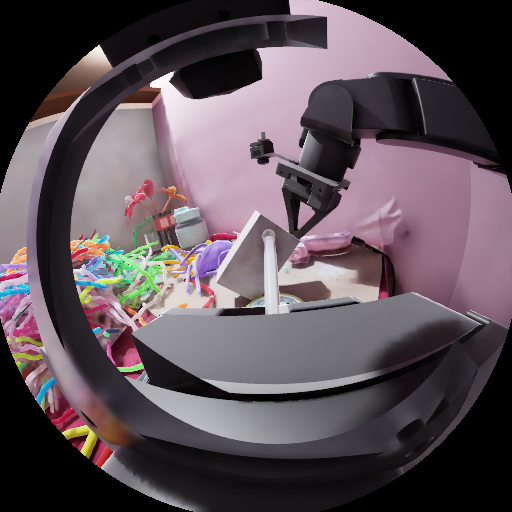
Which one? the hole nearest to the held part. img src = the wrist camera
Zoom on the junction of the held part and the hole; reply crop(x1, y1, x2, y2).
crop(240, 180, 340, 280)
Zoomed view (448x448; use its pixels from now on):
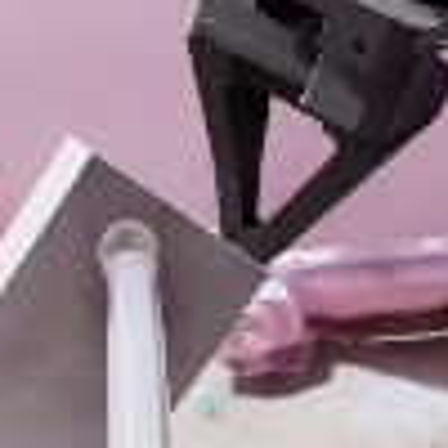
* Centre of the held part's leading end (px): (131, 270)
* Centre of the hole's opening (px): (127, 248)
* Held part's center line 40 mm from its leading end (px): (139, 427)
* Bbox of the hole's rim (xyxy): [99, 219, 155, 275]
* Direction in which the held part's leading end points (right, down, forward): [0.02, -0.71, 0.70]
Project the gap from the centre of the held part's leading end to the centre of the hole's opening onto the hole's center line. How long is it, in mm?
Unclear at this size: about 0 to 14 mm. A closer look would settle it.
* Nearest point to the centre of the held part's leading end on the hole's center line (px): (130, 251)
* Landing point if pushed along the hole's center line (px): (128, 266)
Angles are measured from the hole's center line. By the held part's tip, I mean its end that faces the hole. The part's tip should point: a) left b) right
a
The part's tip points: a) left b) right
b
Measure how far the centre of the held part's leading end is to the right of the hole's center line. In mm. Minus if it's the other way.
0.3
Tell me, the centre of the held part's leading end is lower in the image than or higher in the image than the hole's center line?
Lower
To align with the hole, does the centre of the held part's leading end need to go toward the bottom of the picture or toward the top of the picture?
Up
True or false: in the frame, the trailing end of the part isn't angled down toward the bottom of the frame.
False
